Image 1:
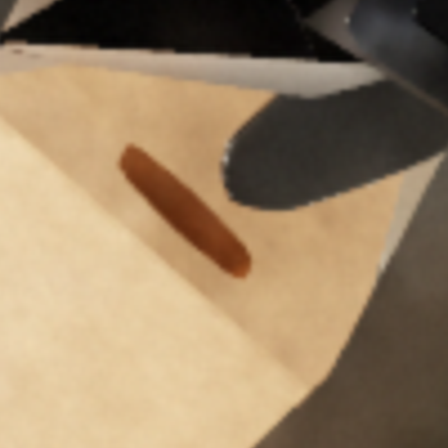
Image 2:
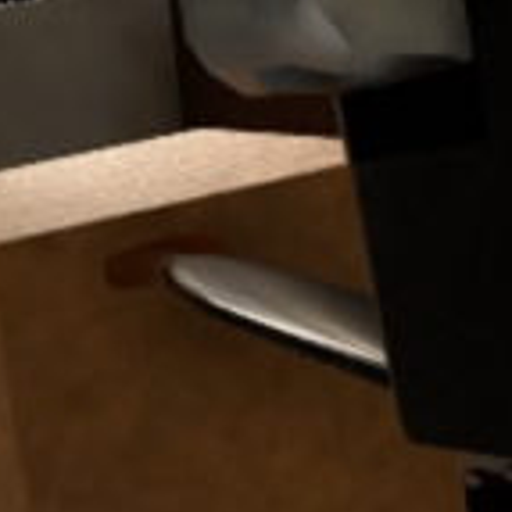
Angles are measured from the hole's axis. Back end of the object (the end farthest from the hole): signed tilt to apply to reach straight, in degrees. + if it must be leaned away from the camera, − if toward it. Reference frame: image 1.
-2.7°
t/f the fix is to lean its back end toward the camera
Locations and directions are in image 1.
true
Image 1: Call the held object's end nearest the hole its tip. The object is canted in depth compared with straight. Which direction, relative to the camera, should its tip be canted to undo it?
Away from the camera
